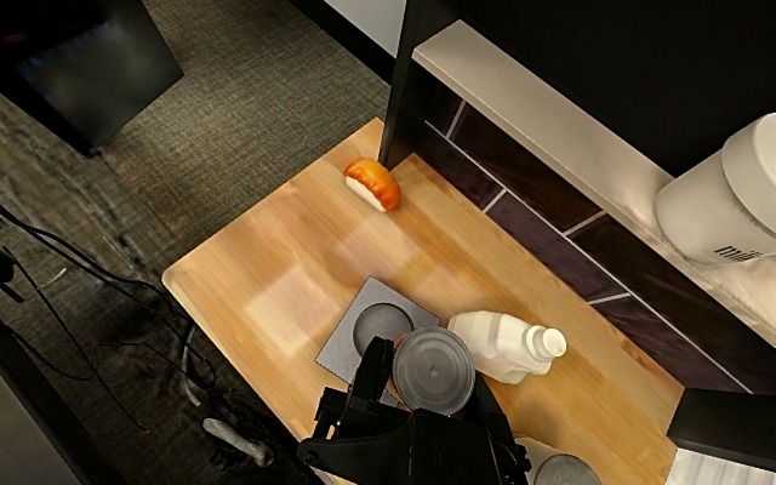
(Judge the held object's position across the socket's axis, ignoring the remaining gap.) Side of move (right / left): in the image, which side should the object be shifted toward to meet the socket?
Left
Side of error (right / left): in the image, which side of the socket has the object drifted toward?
Right
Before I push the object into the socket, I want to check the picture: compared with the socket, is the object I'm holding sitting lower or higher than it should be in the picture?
lower
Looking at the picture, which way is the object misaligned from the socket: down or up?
Down
